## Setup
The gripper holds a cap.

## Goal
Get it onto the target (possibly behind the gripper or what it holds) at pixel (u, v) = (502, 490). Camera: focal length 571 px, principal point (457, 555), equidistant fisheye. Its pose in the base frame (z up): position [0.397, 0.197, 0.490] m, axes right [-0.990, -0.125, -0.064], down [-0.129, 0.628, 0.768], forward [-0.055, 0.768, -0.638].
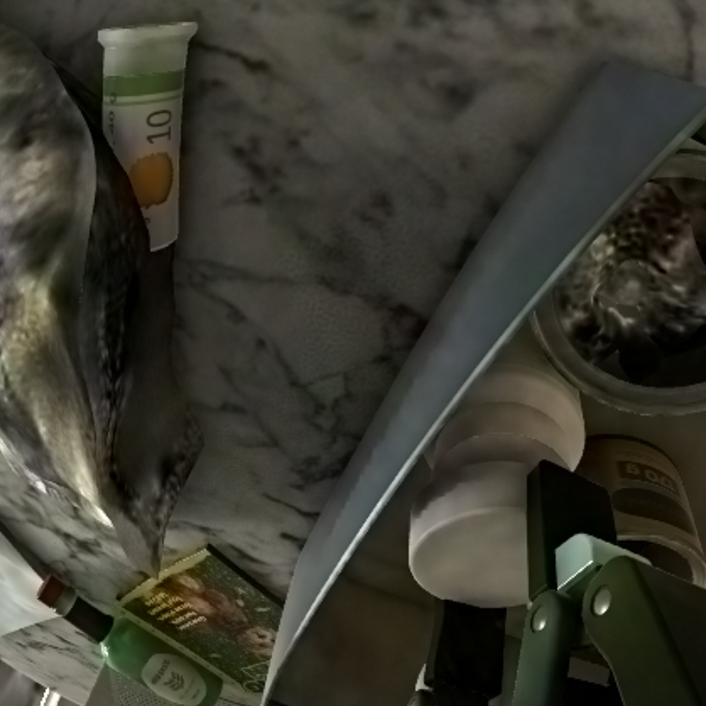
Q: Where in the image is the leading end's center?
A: (495, 518)

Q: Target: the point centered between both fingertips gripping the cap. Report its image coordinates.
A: (515, 530)

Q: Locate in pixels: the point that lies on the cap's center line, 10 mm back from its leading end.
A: (497, 548)

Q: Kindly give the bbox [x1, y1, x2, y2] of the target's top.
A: [429, 433, 573, 538]

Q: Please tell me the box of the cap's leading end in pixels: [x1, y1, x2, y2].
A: [410, 460, 578, 565]

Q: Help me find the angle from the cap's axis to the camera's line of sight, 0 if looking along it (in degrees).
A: 53

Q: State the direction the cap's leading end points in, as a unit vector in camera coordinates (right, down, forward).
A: [-0.03, -0.83, 0.56]

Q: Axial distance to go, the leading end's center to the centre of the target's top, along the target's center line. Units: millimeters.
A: 8 mm

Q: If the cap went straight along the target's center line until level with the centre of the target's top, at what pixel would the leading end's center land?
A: (495, 498)

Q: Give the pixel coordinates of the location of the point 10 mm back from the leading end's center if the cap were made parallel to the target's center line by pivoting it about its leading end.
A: (494, 546)

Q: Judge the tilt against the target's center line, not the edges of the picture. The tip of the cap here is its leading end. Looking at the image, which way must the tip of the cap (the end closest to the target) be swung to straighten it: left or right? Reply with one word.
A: right

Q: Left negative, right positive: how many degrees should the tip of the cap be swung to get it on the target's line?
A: 5°

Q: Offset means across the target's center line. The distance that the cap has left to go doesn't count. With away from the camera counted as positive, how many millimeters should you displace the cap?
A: -3 mm

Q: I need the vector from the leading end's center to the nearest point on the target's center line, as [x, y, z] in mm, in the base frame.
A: [-1.3, -3.2, 0.0]

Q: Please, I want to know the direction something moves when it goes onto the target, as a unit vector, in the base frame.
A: [0.00, 0.00, -1.00]

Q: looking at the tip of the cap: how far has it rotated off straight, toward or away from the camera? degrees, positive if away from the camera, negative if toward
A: -6°

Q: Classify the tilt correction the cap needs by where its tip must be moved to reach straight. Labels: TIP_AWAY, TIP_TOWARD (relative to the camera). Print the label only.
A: TIP_AWAY

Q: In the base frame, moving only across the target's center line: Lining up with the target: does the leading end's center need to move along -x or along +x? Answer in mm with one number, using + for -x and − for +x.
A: 1

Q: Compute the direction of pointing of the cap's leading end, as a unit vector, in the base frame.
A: [0.10, -0.09, -0.99]

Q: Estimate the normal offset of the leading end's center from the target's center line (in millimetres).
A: 3
